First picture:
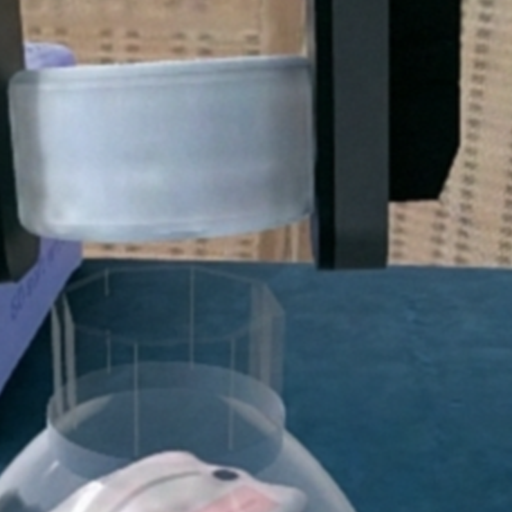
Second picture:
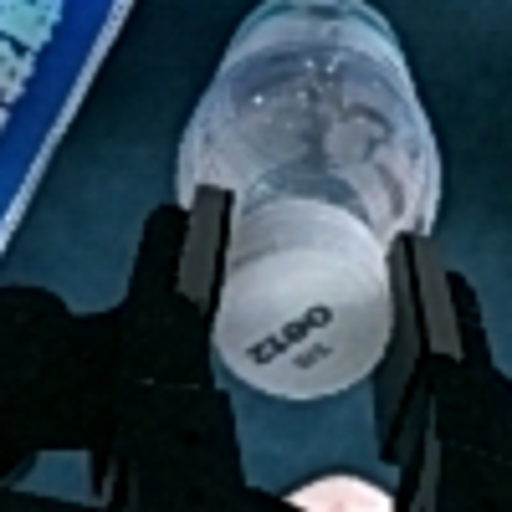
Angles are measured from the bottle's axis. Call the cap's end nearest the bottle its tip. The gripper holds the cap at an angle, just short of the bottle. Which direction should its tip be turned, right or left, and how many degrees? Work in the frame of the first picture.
Left, 3 degrees

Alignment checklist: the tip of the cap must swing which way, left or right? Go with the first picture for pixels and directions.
left

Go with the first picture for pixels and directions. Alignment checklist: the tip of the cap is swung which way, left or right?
right

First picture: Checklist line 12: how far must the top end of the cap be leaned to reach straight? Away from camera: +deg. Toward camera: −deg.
-11°

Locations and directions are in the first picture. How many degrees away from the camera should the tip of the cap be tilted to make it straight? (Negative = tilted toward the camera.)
11°
